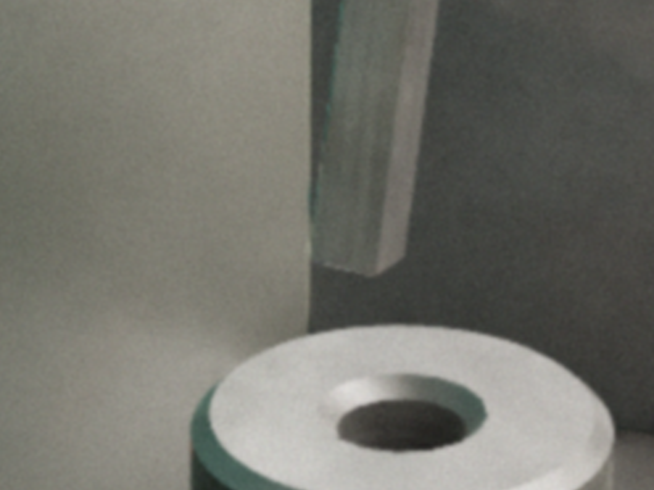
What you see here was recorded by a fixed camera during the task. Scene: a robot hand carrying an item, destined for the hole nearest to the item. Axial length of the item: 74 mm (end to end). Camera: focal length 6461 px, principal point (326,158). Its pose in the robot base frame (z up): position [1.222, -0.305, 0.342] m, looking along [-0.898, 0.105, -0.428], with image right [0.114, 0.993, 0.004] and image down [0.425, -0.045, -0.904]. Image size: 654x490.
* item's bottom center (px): (355,261)
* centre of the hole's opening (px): (402,412)
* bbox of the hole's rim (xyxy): [322, 376, 481, 449]
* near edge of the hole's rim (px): (402,449)
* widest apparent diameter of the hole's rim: 159 px
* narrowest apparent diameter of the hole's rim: 73 px
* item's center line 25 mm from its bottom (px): (386,30)
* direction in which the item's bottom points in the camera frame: [-0.13, 0.95, 0.28]
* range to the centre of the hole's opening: 67.1 cm
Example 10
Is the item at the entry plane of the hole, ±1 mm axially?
no
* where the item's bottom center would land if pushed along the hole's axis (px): (354,397)
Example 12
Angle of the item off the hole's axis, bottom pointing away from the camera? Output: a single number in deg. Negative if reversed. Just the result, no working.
-9
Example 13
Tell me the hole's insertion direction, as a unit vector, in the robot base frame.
[0.00, 0.00, -1.00]
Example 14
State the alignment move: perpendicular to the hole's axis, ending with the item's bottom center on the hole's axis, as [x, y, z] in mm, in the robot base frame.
[4.0, 4.5, 0.0]
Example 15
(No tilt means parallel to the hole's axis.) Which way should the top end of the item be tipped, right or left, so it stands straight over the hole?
It should be tipped left.
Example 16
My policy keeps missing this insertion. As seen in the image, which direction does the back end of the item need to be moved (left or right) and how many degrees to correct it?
Left, 7 degrees
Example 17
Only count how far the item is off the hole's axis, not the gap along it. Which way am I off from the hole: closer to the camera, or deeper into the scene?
Deeper into the scene.
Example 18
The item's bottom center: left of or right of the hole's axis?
left
